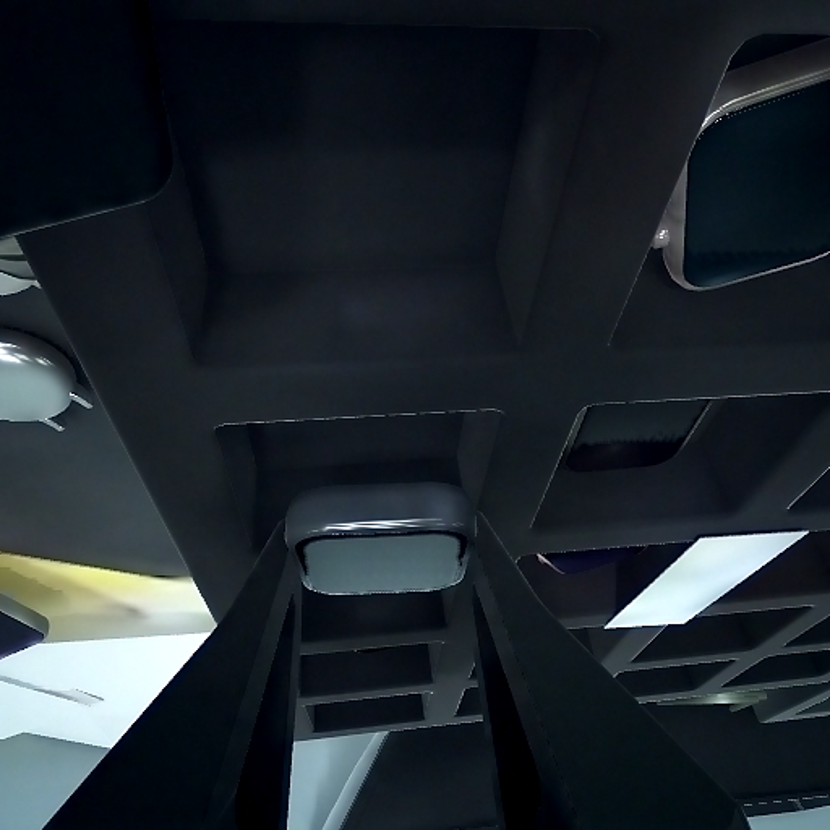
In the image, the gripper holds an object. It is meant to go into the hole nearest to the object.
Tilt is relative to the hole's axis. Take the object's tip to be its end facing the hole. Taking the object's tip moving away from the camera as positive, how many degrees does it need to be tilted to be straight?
6°
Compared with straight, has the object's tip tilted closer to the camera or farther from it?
Closer to the camera.
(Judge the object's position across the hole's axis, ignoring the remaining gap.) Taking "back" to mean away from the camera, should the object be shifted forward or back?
back
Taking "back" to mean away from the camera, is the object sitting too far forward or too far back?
too far forward
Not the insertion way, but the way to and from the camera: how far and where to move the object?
10.3 mm farther from the camera
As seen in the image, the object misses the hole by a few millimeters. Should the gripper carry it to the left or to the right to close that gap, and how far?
To the left, 3.9 mm
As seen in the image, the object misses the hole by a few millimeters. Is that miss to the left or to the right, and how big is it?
To the right, 3.9 mm
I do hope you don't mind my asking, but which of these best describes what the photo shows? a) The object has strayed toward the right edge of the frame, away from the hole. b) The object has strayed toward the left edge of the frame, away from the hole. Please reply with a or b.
a
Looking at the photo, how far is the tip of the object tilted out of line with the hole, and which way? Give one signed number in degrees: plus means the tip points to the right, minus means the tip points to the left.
3°
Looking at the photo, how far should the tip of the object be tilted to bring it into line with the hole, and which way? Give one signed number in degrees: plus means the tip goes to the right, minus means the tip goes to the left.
-3°
